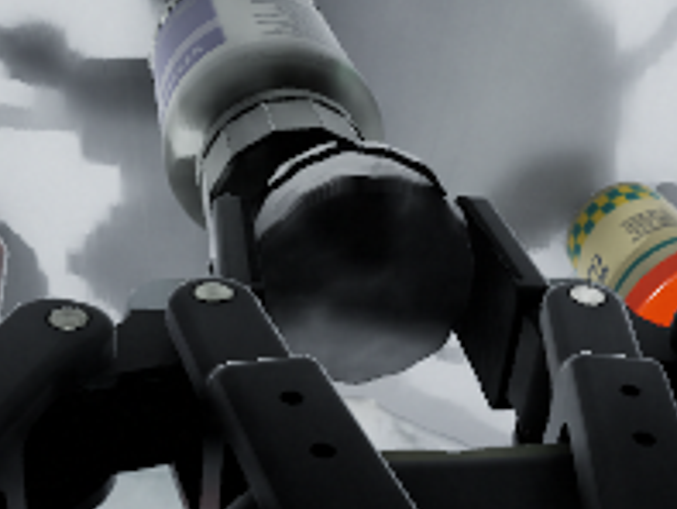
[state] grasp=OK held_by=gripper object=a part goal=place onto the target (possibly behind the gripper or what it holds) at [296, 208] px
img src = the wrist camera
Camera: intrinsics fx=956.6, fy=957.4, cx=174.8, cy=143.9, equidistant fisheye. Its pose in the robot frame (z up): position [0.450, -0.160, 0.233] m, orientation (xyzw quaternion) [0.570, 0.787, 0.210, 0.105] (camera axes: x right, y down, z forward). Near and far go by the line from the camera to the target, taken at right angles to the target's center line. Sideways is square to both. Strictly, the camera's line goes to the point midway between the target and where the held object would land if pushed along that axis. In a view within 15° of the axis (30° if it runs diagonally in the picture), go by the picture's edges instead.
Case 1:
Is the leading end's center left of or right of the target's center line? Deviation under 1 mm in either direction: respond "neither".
right
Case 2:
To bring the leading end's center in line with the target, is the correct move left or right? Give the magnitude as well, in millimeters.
left, 6.3 mm
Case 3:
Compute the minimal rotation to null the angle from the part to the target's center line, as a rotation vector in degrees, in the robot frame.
[-7, 8, 0]
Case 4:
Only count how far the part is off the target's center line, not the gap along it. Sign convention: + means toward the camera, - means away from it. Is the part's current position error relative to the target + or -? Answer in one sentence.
The error is -.
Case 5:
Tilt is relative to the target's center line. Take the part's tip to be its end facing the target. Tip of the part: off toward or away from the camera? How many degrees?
Away, 10.6°
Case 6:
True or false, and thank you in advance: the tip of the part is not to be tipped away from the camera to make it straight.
True
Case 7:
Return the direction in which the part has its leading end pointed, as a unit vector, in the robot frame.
[0.14, 0.12, -0.98]
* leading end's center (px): (349, 248)
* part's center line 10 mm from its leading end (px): (359, 271)
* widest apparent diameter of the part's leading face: 222 px
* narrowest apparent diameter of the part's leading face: 200 px
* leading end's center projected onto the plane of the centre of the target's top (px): (333, 210)
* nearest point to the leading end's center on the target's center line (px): (310, 246)
